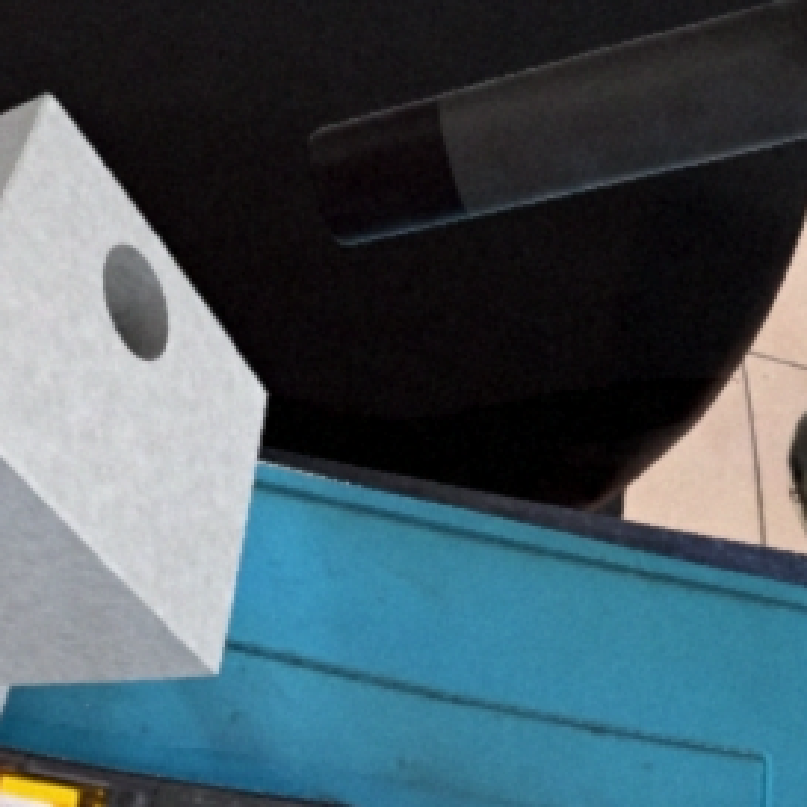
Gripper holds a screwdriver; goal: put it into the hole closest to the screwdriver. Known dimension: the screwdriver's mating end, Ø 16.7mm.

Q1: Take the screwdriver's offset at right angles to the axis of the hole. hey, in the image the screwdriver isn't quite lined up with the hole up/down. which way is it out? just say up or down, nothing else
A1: up
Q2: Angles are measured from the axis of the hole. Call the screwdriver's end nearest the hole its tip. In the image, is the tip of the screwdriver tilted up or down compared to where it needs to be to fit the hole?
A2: up
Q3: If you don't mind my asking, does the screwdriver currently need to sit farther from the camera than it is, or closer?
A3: closer
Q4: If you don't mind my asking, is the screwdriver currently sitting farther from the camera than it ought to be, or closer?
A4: farther
